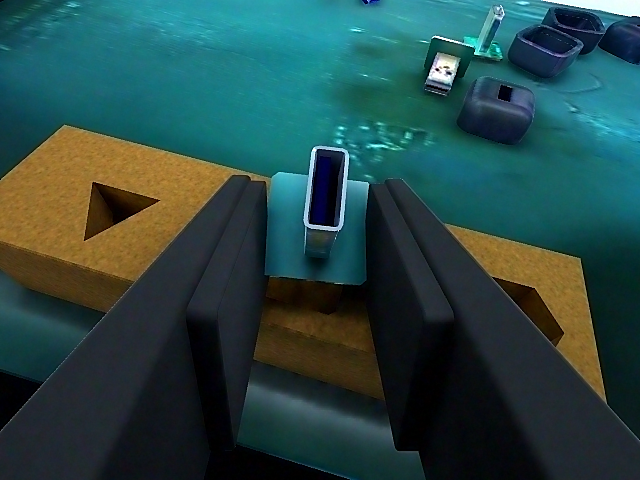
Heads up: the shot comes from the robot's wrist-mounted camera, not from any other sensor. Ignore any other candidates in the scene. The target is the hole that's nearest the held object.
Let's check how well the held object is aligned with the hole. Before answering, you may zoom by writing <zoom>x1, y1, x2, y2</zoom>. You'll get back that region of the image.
<zoom>170, 90, 450, 370</zoom>
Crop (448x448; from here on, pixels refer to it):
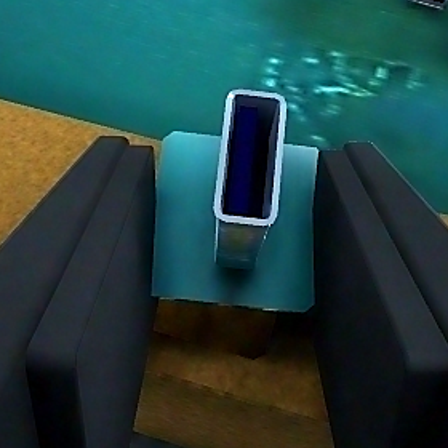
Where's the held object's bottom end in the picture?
(236, 224)
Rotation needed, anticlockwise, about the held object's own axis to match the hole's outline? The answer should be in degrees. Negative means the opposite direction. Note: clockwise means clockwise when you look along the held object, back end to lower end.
-11
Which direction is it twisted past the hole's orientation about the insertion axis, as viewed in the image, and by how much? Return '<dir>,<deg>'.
counterclockwise,11
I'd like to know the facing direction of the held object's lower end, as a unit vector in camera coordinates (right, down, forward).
[-0.06, 0.26, 0.96]
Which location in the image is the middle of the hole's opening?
(209, 270)
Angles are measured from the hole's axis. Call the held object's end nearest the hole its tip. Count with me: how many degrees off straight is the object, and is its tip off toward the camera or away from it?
20 degrees, away from the camera.
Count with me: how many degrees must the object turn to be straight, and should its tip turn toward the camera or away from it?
20 degrees, toward the camera.
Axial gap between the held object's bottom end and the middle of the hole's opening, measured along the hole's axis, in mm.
12.3 mm
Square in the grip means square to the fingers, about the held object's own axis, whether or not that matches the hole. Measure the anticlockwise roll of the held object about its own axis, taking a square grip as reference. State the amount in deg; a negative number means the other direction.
-5
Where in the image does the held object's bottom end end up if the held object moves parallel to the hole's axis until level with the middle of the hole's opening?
(230, 273)
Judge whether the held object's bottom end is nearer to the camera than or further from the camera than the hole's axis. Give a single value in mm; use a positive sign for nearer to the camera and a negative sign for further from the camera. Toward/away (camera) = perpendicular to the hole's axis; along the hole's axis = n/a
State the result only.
0.1
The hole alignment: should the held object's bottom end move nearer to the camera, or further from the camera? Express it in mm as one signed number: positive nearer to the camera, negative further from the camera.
-0.1
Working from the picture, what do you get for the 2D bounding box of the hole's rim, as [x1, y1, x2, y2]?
[105, 194, 300, 362]
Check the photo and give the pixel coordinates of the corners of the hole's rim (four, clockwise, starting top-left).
(164, 194), (300, 230), (263, 362), (105, 316)
